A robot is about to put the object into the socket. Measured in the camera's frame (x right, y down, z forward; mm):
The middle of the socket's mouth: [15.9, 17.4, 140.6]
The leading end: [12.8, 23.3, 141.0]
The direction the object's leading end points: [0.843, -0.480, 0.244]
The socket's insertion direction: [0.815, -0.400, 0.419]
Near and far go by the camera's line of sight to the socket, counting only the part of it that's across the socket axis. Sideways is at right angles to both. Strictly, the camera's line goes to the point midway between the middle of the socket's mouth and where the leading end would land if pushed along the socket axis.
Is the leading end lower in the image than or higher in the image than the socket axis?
Lower
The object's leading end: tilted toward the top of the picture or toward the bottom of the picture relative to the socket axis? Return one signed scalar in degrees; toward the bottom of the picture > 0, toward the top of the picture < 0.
-1
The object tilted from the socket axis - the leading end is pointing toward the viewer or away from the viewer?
Toward
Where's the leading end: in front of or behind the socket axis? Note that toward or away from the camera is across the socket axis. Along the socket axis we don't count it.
Behind
